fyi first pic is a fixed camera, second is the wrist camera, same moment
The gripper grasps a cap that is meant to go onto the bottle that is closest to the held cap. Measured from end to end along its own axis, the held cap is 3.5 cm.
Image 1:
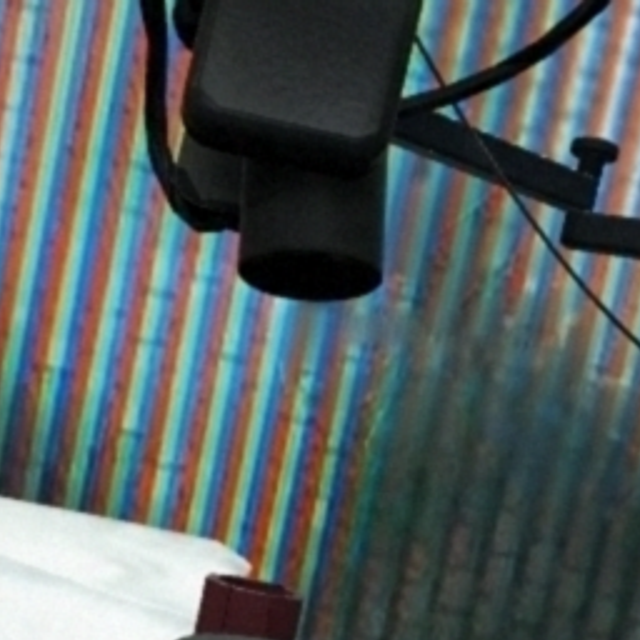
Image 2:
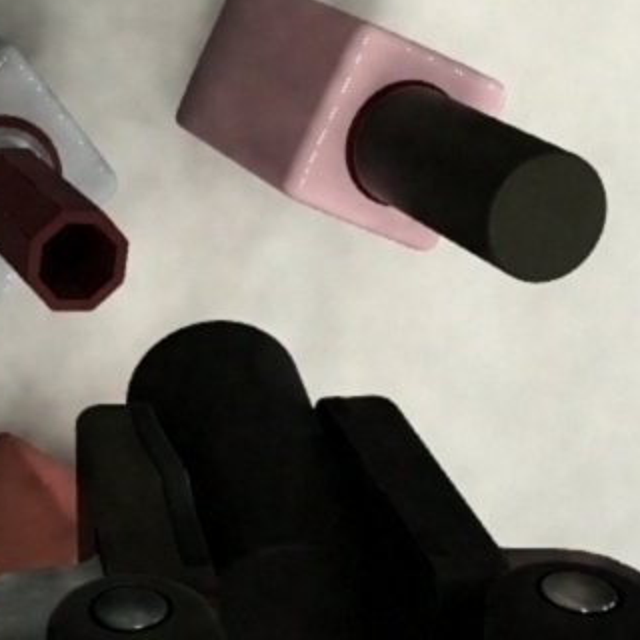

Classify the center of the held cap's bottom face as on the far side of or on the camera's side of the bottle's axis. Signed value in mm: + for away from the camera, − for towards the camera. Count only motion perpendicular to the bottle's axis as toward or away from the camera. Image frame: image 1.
-1
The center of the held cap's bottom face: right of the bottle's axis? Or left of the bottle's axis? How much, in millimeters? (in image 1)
Left, 1 mm
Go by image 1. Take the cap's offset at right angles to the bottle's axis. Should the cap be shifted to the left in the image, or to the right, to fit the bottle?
It should be shifted to the right.
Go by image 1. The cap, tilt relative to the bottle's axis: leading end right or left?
Right
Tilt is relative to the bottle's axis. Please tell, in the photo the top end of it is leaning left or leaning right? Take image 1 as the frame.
left
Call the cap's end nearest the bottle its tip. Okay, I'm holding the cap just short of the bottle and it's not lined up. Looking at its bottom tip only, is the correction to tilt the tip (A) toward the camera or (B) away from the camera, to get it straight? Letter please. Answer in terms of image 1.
B
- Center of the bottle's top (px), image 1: (256, 586)
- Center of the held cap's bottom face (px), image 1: (310, 278)
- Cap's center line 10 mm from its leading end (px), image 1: (314, 194)
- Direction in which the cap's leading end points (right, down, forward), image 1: [-0.04, 1.00, -0.08]
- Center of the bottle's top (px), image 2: (78, 261)
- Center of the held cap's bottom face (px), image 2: (213, 395)
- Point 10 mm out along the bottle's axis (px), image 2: (108, 290)
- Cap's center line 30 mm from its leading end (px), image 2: (276, 594)
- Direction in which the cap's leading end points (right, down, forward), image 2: [-0.07, -0.37, 0.93]
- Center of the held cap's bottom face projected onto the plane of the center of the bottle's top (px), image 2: (85, 273)
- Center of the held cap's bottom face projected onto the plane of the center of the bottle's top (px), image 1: (244, 584)
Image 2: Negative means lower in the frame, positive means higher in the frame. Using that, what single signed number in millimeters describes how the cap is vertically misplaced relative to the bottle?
-2 mm
